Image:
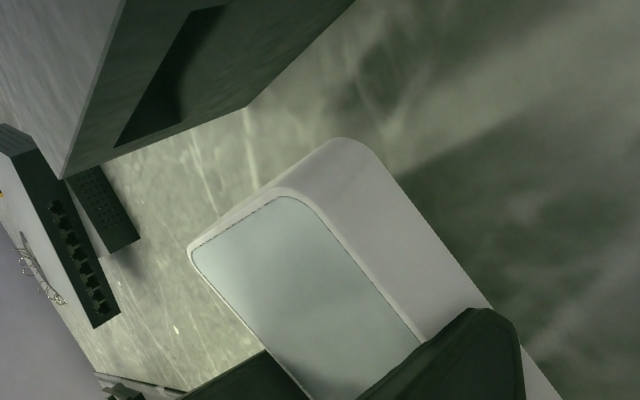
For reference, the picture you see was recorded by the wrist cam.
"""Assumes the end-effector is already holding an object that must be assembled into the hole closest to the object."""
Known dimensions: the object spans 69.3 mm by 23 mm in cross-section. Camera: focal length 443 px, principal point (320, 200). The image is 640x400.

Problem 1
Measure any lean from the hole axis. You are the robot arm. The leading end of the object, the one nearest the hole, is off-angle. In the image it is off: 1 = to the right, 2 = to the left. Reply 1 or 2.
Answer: 2
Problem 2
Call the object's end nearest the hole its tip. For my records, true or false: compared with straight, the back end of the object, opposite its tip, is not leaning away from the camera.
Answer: False
